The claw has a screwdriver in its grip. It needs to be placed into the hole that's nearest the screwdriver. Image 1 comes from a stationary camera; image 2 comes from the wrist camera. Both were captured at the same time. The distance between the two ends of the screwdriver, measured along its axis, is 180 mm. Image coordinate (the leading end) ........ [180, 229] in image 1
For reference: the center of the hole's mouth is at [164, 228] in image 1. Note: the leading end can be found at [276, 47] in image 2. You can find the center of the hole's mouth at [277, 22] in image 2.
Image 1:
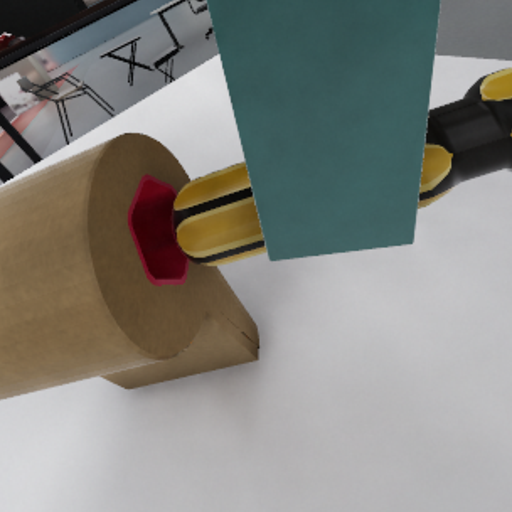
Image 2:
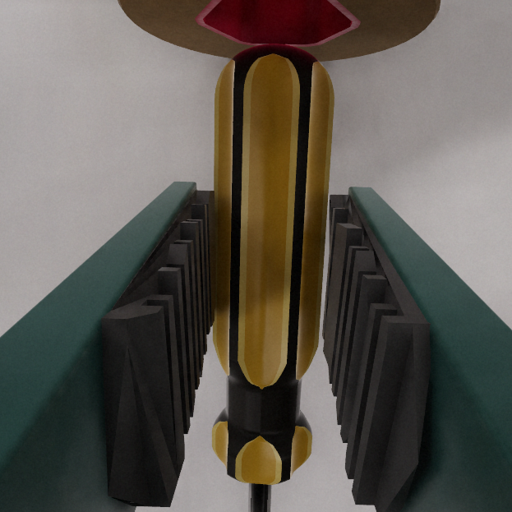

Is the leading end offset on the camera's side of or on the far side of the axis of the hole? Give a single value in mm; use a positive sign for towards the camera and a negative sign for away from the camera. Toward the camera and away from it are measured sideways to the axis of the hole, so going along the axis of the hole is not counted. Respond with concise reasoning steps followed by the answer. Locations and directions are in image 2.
Image 2: leading end at [276, 47], hole at [277, 22]
Image 1: leading end at [180, 229], hole at [164, 228]
Let g be the gap along the axis, d the offset away from image 2's camera, and s the offset to the right in image 2
s ≈ 0.0 mm
In image 2 it looks 3.6 mm out along the axis: 0.95 g + 0.31 d = 3.6
In image 1 it looks 1.6 mm across the axis (down is positive): 0.77 d - 0.64 s = 1.6
Solving: g = 3.1 mm, d = 2.1 mm
So: -2.1

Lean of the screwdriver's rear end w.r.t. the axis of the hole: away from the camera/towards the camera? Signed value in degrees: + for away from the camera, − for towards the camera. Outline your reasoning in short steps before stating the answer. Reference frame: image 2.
Leading end at [276, 47]
50 mm back along its center line: [266, 325]
If it were straight, that would be at [265, 327]
The difference has a component of 1.7 px away from the camera
At about 1.77 px/mm, that's 1.7 / 1.77 = 1.0 mm
Its rear end leans asin(1.0 / 50) = 1° that way, so its leading end points towards the camera
So: 1
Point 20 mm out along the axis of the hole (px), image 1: [239, 202]
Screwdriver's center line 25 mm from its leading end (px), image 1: [276, 198]
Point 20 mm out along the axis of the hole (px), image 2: [272, 149]
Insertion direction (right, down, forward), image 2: [0.04, -0.98, -0.20]
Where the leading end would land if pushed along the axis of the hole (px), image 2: [276, 27]
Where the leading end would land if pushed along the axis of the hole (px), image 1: [168, 233]
